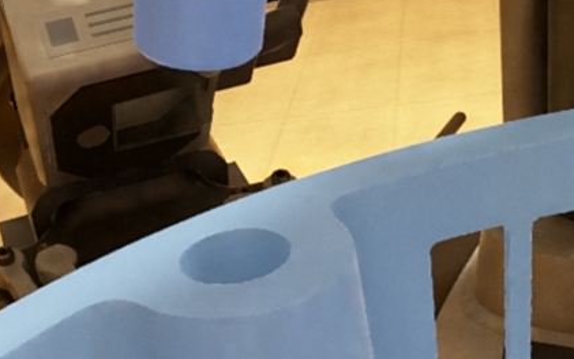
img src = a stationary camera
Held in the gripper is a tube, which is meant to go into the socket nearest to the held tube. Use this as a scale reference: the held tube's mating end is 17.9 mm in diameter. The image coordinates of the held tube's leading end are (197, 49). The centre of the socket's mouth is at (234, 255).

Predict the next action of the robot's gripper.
Swing the tube's top 11 degrees left and 5 degrees away from the camera, pivoting on its lower end. Shift the tube 1.2 mm right and 2.2 mm away from the camera. Then push it straight in.
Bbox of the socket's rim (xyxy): [179, 228, 290, 284]
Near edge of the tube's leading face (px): (199, 73)
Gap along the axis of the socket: 33.6 mm
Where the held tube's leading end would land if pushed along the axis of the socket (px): (228, 262)
